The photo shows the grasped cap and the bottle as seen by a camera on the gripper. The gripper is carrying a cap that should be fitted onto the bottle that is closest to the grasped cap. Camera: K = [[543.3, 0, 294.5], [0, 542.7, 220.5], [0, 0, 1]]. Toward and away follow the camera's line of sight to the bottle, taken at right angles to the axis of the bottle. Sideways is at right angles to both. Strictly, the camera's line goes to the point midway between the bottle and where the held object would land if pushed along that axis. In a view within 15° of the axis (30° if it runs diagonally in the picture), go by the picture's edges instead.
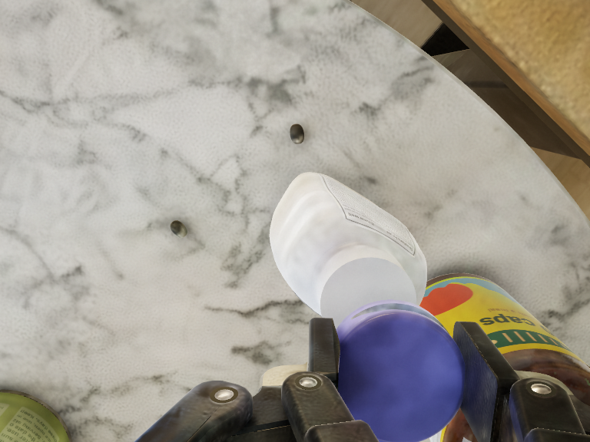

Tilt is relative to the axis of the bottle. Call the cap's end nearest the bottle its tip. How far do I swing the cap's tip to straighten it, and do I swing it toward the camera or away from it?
7.1°, toward the camera

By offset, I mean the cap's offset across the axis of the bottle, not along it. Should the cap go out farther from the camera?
No

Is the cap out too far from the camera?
Yes
